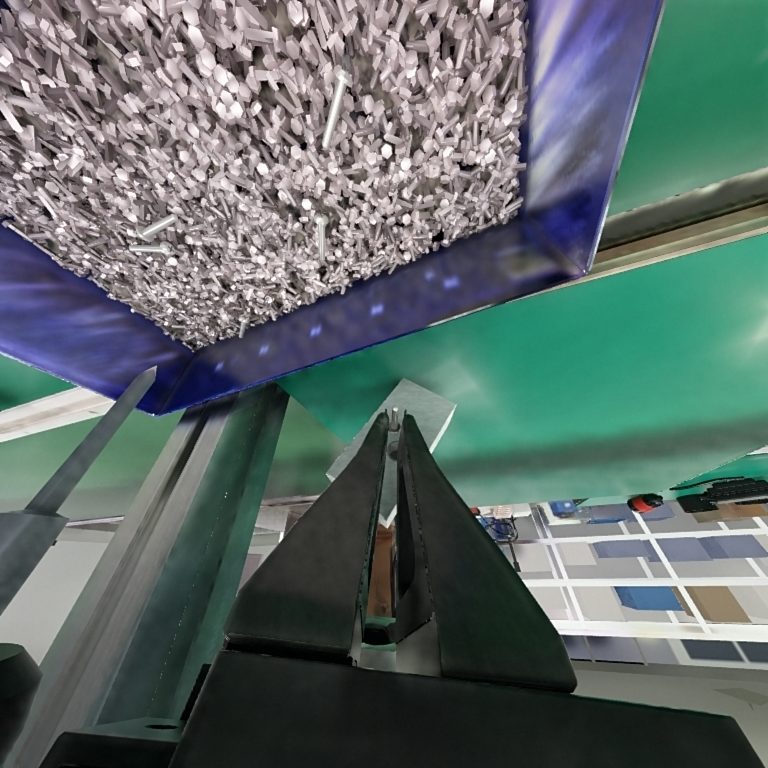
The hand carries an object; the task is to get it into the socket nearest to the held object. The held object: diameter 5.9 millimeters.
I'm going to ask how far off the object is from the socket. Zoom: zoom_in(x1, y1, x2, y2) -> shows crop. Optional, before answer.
zoom_in(330, 390, 430, 490)
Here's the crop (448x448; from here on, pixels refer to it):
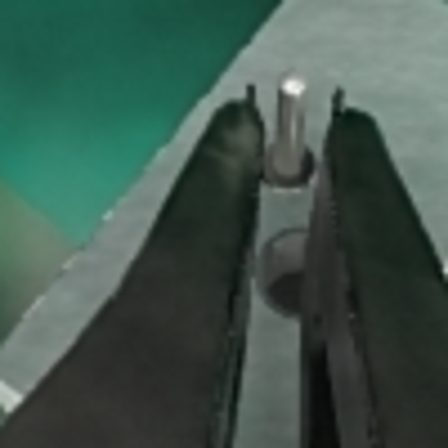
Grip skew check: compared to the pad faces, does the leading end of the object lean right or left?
right
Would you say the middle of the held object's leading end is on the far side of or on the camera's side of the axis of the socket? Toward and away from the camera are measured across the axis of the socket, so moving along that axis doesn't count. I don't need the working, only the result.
far side
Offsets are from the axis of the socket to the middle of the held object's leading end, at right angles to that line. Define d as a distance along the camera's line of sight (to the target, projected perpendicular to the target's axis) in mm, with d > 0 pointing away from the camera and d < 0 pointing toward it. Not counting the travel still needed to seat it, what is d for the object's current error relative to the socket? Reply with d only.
1.9
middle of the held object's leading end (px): [287, 173]
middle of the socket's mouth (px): [303, 272]
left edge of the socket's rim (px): [260, 269]
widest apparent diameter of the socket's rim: 86 px
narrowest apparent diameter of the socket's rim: 80 px
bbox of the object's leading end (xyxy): [258, 148, 315, 199]
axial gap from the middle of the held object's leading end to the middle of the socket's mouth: 22.0 mm
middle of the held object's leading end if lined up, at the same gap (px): [308, 191]
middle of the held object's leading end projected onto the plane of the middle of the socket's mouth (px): [285, 256]
